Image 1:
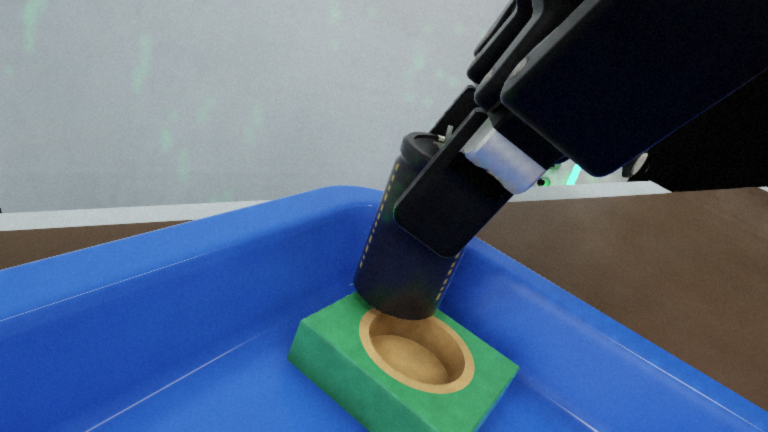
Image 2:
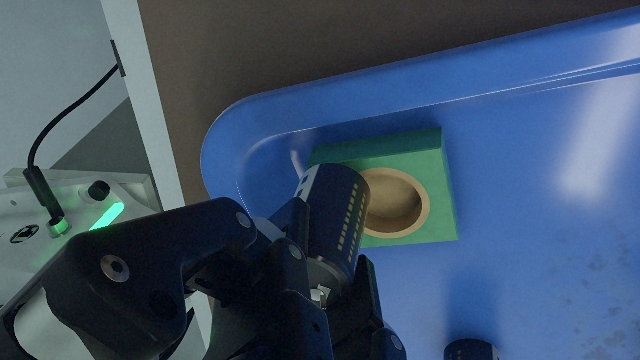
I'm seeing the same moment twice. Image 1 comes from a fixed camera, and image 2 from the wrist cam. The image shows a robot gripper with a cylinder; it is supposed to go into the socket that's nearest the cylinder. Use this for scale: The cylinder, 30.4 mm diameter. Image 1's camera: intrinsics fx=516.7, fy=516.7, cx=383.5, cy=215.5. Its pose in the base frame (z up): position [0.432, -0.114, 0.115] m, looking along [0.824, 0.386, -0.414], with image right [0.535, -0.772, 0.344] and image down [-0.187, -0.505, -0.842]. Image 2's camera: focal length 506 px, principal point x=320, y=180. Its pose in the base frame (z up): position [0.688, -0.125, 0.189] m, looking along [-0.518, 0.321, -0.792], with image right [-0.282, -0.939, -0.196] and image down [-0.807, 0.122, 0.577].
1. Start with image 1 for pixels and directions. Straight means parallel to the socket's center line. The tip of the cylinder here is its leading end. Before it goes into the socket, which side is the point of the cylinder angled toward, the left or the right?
It's angled toward the right.

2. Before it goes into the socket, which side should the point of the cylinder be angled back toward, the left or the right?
It should be angled back toward the left.

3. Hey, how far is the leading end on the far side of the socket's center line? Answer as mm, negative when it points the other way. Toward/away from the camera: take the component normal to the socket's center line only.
16.7

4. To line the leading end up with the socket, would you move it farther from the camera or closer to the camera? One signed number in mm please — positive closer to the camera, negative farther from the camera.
16.7
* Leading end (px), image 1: x=395, y=291
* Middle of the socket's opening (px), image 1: x=417, y=344
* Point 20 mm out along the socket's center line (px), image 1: x=443, y=293
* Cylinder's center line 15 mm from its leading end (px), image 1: x=410, y=255
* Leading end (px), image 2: x=334, y=191
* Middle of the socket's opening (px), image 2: x=384, y=204
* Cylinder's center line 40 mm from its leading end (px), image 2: x=313, y=260
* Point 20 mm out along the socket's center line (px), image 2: x=379, y=236
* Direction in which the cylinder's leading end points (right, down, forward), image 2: [0.21, -0.59, 0.78]
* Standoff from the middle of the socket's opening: 3.1 mm
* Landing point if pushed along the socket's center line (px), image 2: x=336, y=187
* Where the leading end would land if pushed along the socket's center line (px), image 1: x=391, y=299

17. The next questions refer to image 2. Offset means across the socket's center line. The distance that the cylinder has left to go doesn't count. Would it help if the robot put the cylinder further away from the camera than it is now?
Yes

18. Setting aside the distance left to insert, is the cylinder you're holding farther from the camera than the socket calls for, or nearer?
Nearer
